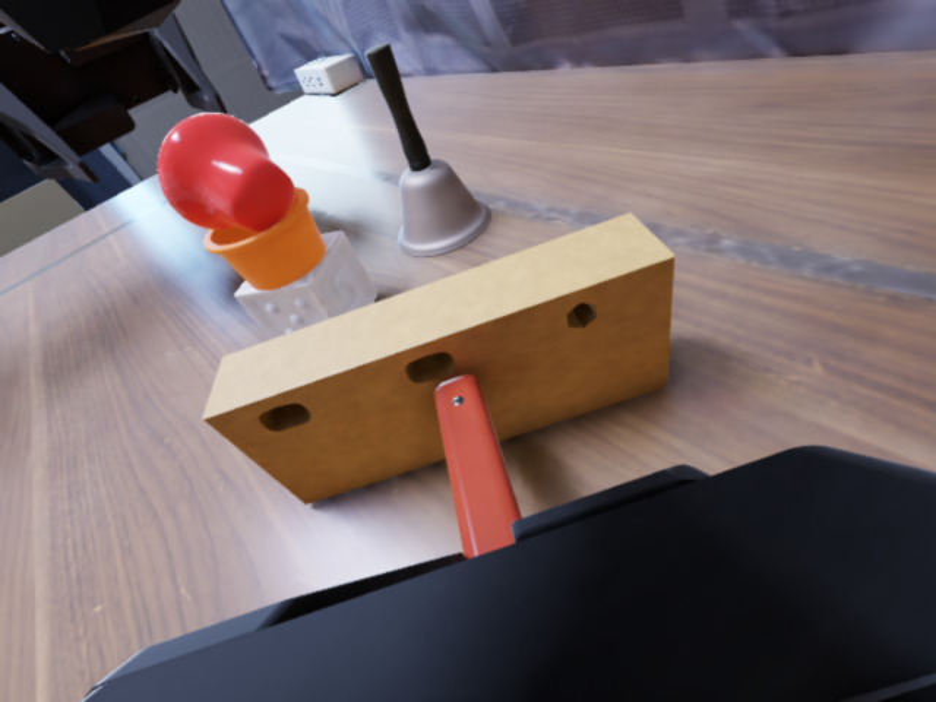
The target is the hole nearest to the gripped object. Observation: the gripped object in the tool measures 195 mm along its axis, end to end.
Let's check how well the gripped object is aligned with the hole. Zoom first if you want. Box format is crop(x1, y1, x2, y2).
crop(320, 260, 590, 530)
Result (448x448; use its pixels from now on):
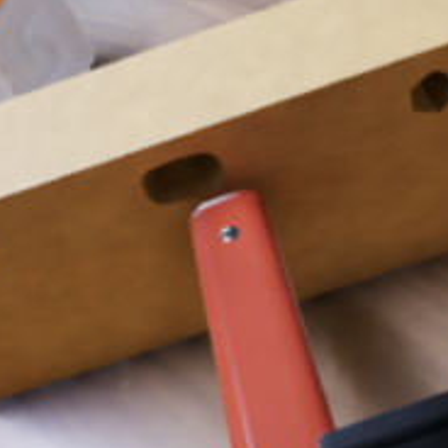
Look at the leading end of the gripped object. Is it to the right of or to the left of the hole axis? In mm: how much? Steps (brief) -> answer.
Leading end at [226, 206], hole at [183, 178]
Gap along the axis ≈ 2.6 mm
Pushed straight in, it lands at [224, 198]
Its miss has a component of 36.5 px to the right
Scale that way ≈ 4.55 px/mm
Offset = 36.5 / 4.55 = 8.0 mm
Answer: right, 8.0 mm
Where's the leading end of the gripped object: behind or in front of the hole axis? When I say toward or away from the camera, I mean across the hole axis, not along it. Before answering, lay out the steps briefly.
Leading end at [226, 206], hole at [183, 178]
Gap along the axis ≈ 2.6 mm
Pushed straight in, it lands at [224, 198]
Its miss has a component of 27.1 px away from the viewer
Scale that way ≈ 3.19 px/mm
Offset = 27.1 / 3.19 = 8.5 mm
Answer: behind
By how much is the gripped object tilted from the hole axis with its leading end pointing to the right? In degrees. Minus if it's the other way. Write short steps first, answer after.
Leading end at [226, 206]
50 mm back along its center line: [275, 403]
If it were straight, that would be at [273, 414]
The difference has a component of 3.7 px to the right
At about 5.86 px/mm, that's 3.7 / 5.86 = 0.6 mm
Its rear end leans asin(0.6 / 50) = 1° that way, so its leading end points to the left
Answer: -1
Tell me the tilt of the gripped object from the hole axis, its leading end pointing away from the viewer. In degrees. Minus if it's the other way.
4
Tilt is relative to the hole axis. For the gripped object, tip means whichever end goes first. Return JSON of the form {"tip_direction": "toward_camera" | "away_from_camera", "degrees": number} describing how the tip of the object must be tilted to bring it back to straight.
{"tip_direction": "toward_camera", "degrees": 4}
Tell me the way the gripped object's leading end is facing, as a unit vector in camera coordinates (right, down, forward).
[-0.19, -0.61, 0.77]
